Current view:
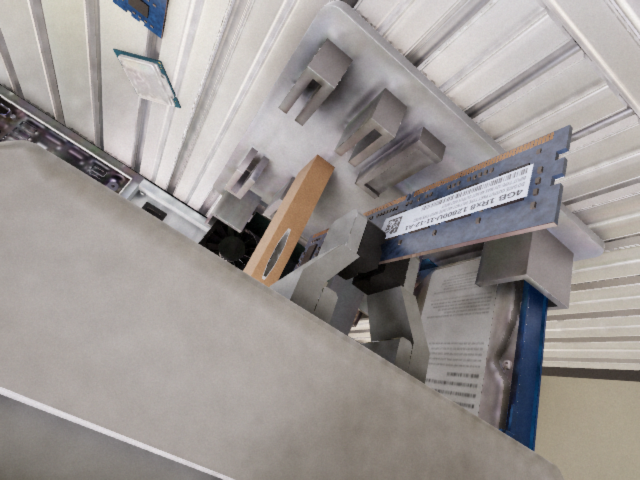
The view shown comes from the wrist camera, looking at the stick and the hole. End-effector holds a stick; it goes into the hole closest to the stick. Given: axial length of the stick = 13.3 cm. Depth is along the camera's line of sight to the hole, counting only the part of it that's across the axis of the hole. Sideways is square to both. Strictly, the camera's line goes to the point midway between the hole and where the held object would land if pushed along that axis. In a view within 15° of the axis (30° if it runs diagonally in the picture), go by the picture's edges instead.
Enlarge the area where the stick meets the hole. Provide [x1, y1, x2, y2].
[230, 180, 440, 390]
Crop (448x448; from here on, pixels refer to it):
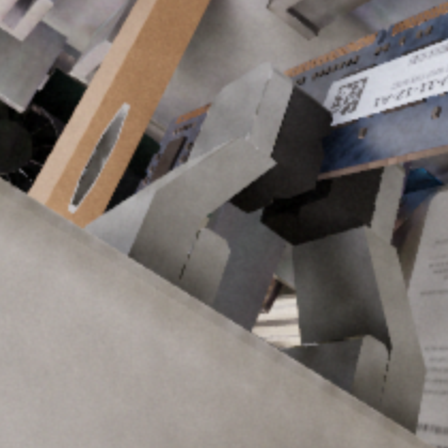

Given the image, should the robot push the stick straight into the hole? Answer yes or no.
No. Swing the stick's rear end 4 deg toward the top of the picture, pivoting on its leading end. Shift the stick 9.1 mm toward the top of the picture and 3.1 mm toward the viewer. Then push it straight in.

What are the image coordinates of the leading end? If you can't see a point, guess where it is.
(149, 169)

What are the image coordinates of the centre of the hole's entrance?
(100, 156)

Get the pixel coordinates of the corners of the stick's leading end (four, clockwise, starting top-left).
(171, 119), (175, 122), (125, 222), (121, 219)

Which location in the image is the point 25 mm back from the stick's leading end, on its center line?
(199, 152)

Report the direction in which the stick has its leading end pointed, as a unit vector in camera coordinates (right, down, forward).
[-0.50, 0.19, 0.85]

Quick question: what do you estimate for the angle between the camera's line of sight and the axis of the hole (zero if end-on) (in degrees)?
26

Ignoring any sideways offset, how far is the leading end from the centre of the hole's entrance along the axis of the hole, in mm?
15.0 mm

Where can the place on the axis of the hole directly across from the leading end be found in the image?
(122, 142)

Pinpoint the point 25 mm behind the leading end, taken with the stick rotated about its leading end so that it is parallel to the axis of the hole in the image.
(197, 145)

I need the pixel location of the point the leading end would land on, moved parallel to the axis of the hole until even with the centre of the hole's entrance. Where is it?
(125, 180)
